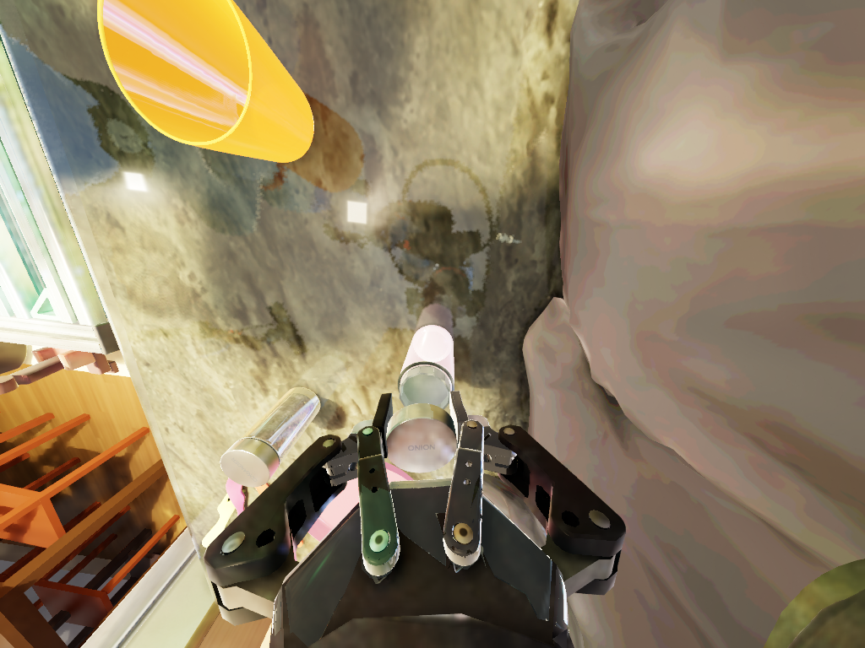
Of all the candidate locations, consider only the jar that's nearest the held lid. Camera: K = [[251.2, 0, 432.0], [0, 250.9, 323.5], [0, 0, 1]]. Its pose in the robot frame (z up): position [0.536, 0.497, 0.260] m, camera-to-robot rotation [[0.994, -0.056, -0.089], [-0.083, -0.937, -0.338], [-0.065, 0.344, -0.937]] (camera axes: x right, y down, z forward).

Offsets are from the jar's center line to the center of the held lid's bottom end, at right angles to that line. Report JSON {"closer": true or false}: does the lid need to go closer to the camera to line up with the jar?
{"closer": true}
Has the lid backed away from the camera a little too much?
Yes
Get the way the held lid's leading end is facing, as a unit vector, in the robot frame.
[-0.12, 0.02, -0.99]
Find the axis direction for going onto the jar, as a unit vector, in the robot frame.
[0.00, 0.00, -1.00]
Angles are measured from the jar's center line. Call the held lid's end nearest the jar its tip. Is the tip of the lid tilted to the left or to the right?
The tip is tilted to the left.
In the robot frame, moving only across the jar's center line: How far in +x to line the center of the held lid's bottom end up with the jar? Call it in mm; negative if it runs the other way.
0.9
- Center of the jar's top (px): (424,395)
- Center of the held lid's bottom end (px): (421,431)
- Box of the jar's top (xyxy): [398, 372, 450, 416]
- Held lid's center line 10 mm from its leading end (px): (421,443)
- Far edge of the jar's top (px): (421,416)
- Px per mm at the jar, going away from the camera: 1.2
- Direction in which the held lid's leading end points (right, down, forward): [-0.05, -0.35, 0.94]
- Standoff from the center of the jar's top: 24.0 mm
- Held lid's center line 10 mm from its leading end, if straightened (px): (419,443)
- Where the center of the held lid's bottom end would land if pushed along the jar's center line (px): (424,406)
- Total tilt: 7°
